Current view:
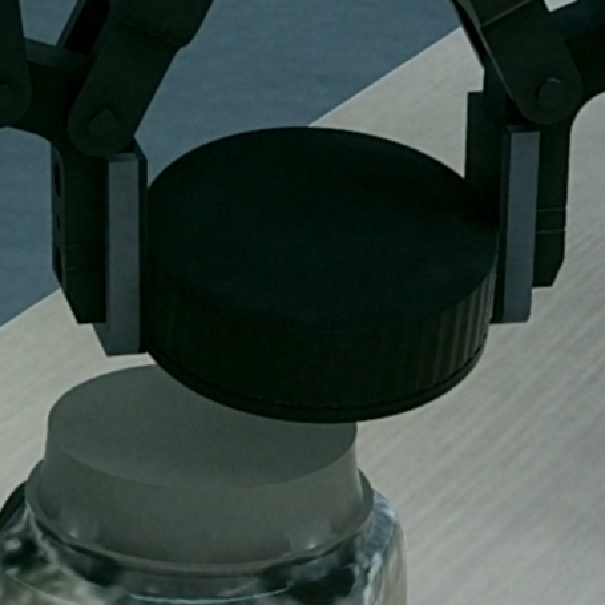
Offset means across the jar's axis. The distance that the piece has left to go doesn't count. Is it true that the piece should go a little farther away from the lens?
No
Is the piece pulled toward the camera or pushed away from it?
pushed
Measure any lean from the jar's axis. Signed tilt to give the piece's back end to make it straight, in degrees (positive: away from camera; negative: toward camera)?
+14°
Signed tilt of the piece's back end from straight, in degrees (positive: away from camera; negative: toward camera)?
-14°
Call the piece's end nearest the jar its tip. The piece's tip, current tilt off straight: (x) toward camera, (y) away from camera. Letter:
y
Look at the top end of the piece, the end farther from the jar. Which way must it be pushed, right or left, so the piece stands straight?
Left
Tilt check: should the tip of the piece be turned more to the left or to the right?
right
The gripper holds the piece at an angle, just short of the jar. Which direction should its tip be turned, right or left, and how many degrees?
Right, 2 degrees
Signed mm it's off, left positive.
-18.2 mm
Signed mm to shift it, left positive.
18.2 mm
